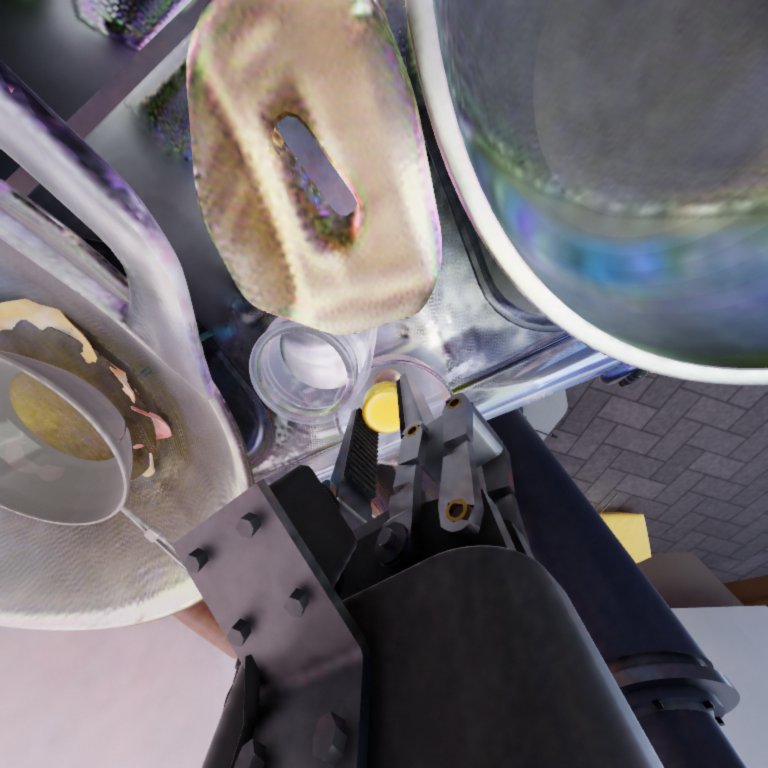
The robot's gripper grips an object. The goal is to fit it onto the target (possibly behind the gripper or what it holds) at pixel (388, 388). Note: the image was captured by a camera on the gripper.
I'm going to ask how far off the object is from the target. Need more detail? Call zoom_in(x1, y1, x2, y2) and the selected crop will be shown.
zoom_in(330, 360, 430, 460)
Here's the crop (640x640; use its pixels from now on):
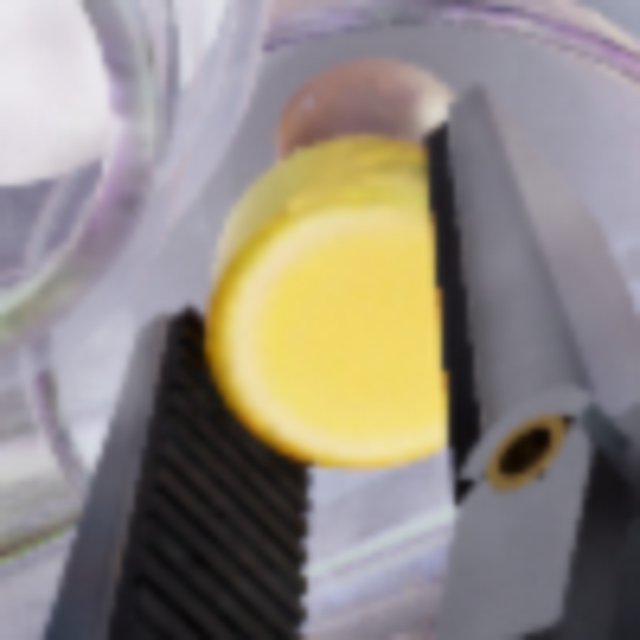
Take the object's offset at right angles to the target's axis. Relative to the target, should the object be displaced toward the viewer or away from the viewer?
Away from the viewer
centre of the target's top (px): [372, 180]
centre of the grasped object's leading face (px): [361, 271]
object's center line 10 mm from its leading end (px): [365, 319]
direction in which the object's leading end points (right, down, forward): [-0.03, -0.42, 0.91]
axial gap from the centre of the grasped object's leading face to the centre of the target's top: 29.1 mm
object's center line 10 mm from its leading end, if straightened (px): [358, 320]
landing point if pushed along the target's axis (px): [371, 151]
